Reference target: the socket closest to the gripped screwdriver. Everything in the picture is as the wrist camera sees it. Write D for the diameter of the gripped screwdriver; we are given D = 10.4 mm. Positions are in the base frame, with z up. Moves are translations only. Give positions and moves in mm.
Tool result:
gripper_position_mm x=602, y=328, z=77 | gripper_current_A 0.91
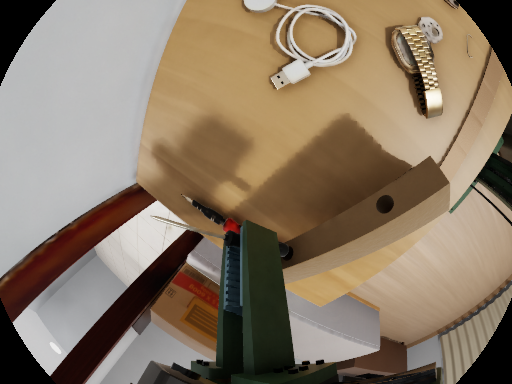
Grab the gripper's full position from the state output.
x=602, y=328, z=77

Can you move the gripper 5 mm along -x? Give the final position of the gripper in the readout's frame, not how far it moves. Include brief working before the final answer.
Now at x=602, y=328, z=77
Move by x=-5, y=0, z=0
x: 602 - 5 = 597
y: 328 + 0 = 328
z: 77 + 0 = 77
Final answer: x=597, y=328, z=77
